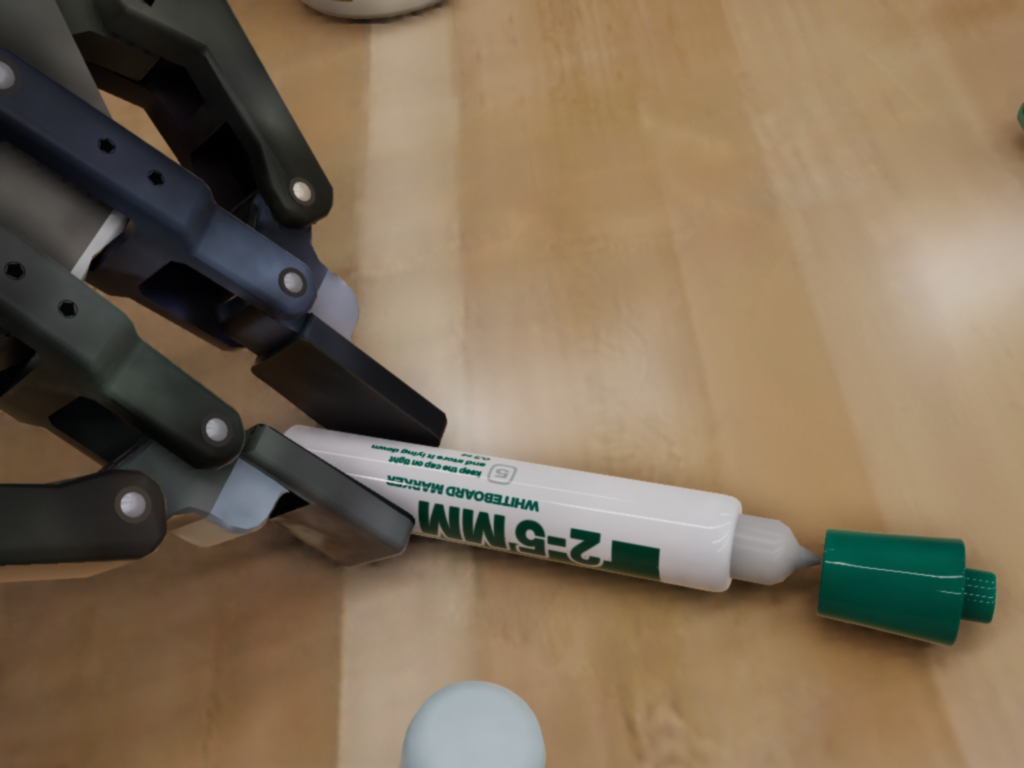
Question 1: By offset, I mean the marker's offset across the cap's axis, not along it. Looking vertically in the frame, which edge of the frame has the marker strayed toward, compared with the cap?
The top edge
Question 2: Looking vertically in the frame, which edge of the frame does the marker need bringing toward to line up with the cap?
The bottom edge
